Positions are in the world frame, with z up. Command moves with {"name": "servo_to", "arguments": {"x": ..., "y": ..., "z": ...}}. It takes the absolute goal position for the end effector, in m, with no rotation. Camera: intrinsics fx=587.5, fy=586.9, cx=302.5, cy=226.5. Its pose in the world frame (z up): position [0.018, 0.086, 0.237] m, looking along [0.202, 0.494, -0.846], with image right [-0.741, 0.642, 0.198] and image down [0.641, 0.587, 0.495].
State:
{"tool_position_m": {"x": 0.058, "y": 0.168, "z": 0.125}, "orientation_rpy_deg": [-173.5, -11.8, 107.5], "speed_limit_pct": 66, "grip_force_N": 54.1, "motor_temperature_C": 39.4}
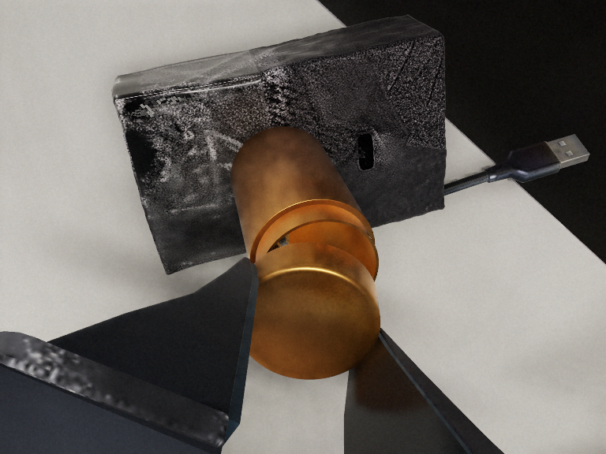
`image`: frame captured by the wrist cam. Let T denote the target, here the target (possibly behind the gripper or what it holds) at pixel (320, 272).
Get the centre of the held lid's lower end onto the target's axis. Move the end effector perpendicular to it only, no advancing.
{"name": "servo_to", "arguments": {"x": 0.052, "y": 0.168, "z": 0.125}}

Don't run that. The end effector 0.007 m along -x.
{"name": "servo_to", "arguments": {"x": 0.051, "y": 0.168, "z": 0.125}}
